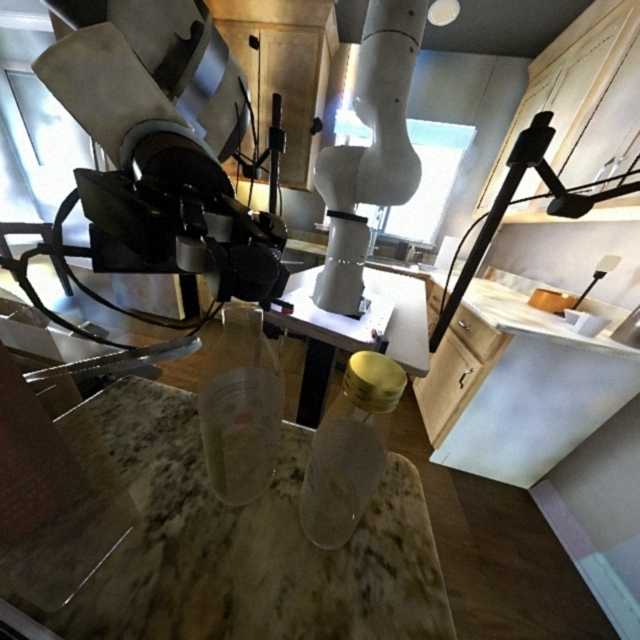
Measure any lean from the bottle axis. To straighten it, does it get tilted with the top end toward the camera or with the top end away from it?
Top away

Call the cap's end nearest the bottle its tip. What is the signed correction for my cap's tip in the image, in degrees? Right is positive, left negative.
15°

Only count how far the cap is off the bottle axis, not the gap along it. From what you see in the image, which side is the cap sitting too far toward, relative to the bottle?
The right
